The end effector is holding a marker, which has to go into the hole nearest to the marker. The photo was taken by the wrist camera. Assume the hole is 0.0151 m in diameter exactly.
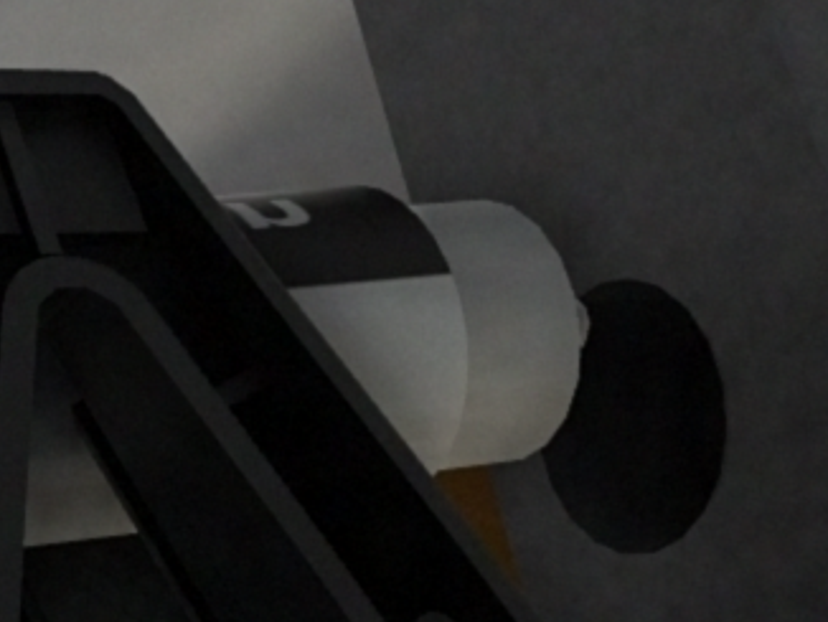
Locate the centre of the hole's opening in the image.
(626, 416)

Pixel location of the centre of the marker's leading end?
(579, 321)

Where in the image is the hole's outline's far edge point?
(535, 415)

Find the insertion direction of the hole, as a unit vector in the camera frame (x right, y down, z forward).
[0.91, 0.01, 0.41]

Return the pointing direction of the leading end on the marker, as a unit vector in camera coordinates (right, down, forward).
[0.90, -0.06, 0.43]

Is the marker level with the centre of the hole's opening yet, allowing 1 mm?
no

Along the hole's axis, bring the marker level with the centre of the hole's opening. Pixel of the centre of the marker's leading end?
(641, 321)

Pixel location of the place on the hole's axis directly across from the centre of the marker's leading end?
(564, 417)

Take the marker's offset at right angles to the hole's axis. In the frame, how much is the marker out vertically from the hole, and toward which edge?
5 mm, toward the top edge

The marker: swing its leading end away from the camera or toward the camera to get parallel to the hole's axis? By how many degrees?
toward, 1 deg

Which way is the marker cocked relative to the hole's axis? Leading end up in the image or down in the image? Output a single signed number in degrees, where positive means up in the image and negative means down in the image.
4

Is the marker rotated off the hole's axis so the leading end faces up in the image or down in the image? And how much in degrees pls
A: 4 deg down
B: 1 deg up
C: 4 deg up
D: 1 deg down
C

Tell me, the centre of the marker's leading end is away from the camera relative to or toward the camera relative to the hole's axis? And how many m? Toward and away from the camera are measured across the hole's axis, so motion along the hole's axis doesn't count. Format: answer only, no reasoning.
toward, 0.001 m

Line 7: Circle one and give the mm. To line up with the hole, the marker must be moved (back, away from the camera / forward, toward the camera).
Back, away from the camera, 1 mm
